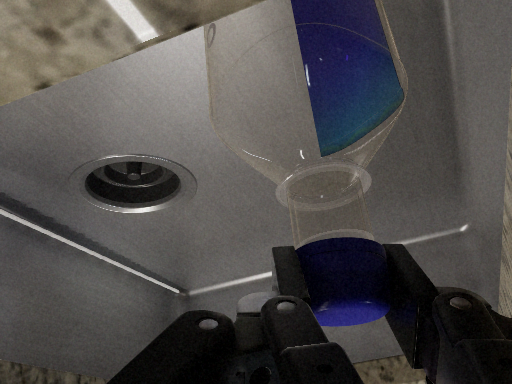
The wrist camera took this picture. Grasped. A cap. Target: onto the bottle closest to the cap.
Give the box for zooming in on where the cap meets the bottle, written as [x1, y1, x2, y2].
[220, 170, 400, 350]
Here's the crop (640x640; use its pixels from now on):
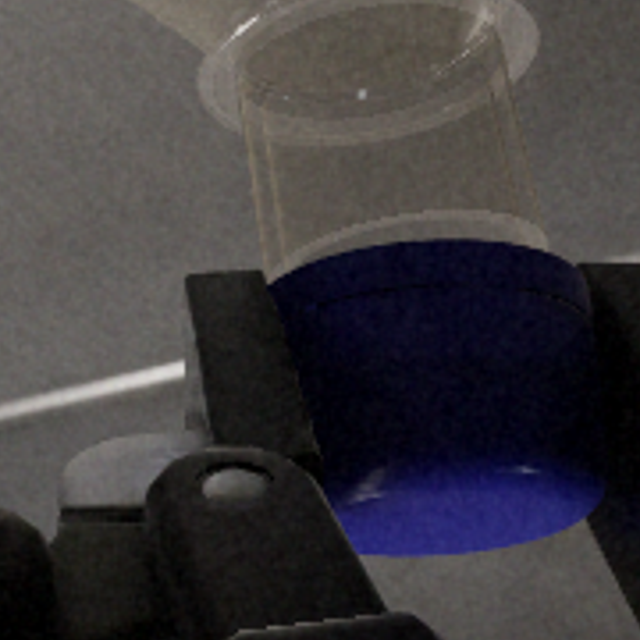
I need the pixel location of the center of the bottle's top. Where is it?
(406, 270)
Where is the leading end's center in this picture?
(416, 302)
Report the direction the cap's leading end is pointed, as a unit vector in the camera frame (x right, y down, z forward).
[-0.03, -0.89, 0.46]
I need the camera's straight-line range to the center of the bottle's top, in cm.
16.8 cm
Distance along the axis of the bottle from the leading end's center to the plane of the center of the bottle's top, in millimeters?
2.5 mm
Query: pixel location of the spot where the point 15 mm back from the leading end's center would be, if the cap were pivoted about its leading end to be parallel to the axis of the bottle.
(447, 465)
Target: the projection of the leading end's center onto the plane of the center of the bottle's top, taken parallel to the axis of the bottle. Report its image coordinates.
(411, 276)
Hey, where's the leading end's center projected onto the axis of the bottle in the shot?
(411, 295)
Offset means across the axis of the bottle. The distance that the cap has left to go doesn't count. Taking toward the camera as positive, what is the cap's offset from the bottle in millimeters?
-1.8 mm
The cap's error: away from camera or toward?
Away from the camera.
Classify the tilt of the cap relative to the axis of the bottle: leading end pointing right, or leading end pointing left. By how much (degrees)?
Right, 4°
